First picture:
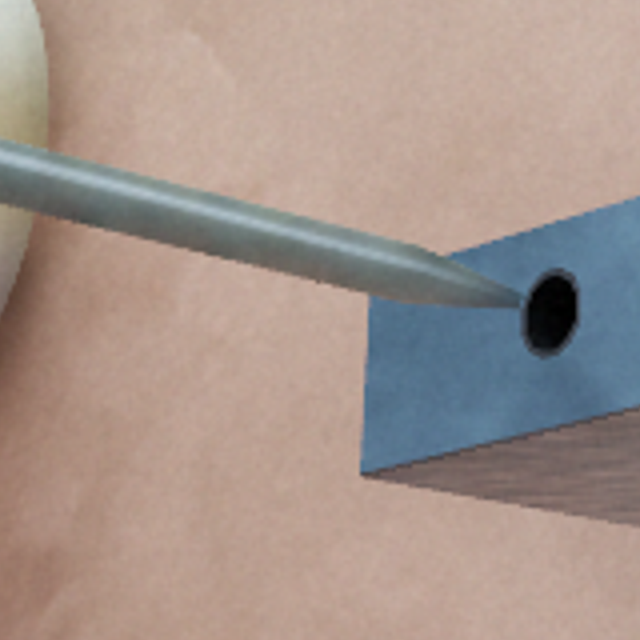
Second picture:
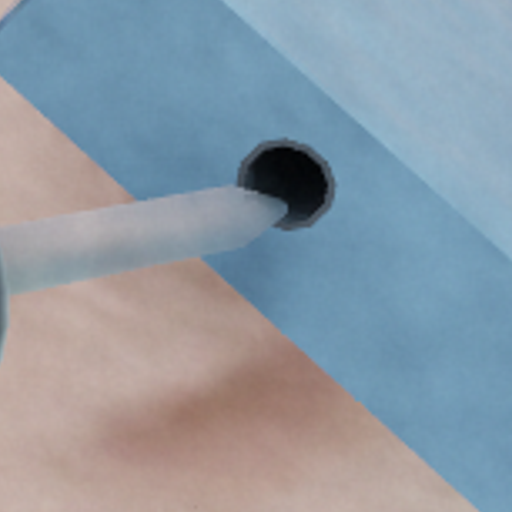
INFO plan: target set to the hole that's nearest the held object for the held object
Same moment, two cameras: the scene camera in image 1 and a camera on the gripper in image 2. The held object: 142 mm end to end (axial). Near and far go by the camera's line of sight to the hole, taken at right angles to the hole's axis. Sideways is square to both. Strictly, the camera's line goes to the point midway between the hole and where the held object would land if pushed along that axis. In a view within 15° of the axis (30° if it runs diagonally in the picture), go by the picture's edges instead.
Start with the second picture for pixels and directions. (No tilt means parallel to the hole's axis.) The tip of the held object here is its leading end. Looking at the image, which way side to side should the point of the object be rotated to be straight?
Left

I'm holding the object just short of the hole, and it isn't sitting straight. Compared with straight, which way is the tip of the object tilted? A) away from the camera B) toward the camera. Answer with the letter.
A

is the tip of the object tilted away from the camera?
yes

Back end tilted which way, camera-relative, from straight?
Toward the camera.
